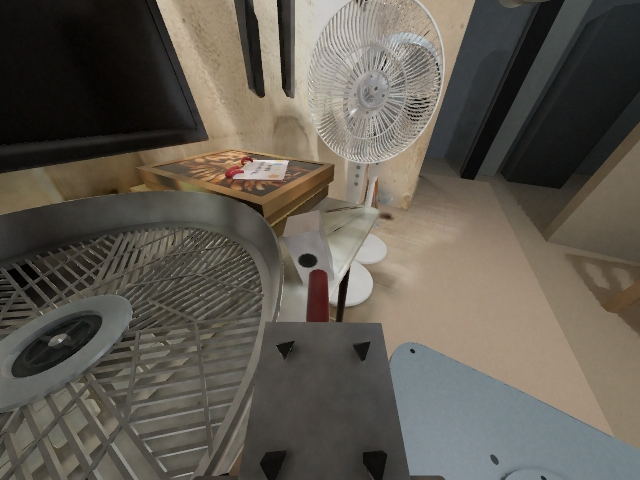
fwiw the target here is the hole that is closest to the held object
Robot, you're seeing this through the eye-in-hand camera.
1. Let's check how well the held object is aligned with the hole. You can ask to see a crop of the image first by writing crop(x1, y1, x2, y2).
crop(290, 250, 390, 350)
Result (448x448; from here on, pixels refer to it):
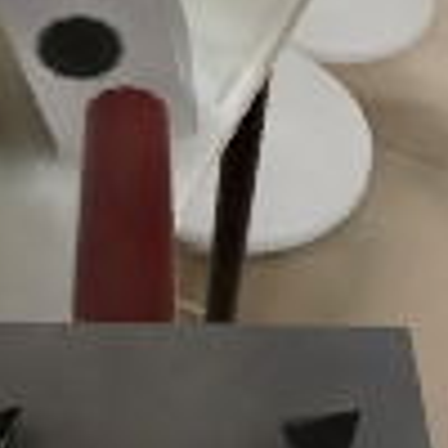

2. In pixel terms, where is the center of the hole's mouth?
[79, 48]

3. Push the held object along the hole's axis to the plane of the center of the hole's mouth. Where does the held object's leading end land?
[125, 50]

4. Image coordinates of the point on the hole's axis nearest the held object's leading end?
[76, 102]

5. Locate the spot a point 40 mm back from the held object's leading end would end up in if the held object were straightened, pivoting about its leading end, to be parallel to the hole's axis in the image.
[126, 249]

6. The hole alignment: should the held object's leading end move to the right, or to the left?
left

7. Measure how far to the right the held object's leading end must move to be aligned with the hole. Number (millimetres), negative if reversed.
-12

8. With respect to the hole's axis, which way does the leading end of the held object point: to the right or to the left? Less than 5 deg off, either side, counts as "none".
none
